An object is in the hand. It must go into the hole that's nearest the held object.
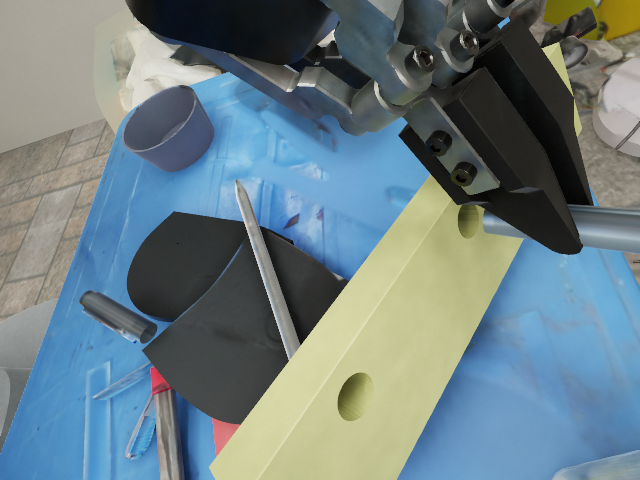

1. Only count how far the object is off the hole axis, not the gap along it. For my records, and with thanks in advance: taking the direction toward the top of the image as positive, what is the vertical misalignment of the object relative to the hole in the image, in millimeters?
+1.1 mm
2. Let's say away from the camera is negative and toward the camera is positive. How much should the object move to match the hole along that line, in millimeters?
-4.0 mm
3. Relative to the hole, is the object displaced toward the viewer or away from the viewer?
Toward the viewer
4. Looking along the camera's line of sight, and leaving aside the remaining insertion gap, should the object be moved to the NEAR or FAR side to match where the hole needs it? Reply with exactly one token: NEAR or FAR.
FAR
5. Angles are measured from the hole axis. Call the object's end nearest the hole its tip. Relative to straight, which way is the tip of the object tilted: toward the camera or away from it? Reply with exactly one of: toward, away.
toward
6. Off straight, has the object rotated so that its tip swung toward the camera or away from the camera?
Toward the camera
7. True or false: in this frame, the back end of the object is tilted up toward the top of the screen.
False
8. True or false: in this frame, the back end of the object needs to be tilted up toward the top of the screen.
True
